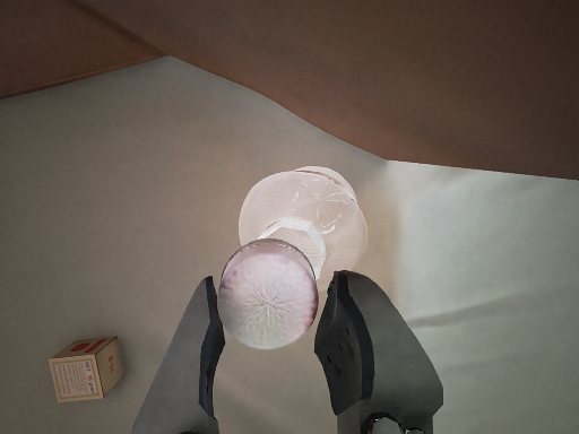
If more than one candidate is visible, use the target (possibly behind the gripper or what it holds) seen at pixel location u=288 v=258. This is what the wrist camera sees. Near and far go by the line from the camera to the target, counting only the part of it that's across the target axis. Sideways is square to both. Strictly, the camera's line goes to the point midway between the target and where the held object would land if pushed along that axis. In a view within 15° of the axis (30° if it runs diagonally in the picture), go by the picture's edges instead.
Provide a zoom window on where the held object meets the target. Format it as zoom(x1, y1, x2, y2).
zoom(190, 210, 350, 370)
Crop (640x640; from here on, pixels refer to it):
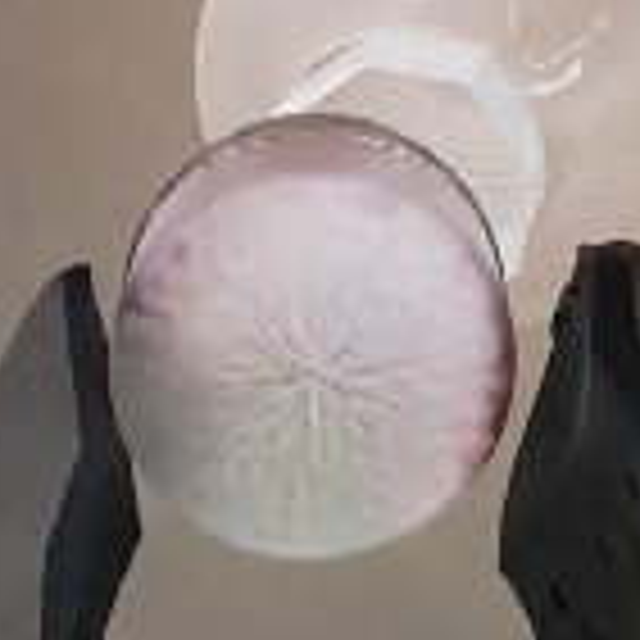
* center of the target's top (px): (394, 192)
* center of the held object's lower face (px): (315, 300)
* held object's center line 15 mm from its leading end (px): (319, 351)
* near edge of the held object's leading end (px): (393, 127)
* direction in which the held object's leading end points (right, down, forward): [-0.07, -0.11, 0.99]
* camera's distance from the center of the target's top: 16.1 cm
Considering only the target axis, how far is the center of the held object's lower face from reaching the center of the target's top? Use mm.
Can't tell exactly from nearly end-on: about 5 to 22 mm. A look from the side would settle it.
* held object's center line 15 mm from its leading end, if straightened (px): (288, 353)
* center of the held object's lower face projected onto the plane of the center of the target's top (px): (332, 266)
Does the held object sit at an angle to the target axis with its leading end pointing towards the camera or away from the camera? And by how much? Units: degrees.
away, 5°
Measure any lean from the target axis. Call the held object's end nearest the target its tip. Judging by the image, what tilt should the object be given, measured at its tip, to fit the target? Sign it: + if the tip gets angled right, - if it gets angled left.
8°
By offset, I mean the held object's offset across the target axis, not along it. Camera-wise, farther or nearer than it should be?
Farther
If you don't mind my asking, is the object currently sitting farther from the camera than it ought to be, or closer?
farther
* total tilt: 9°
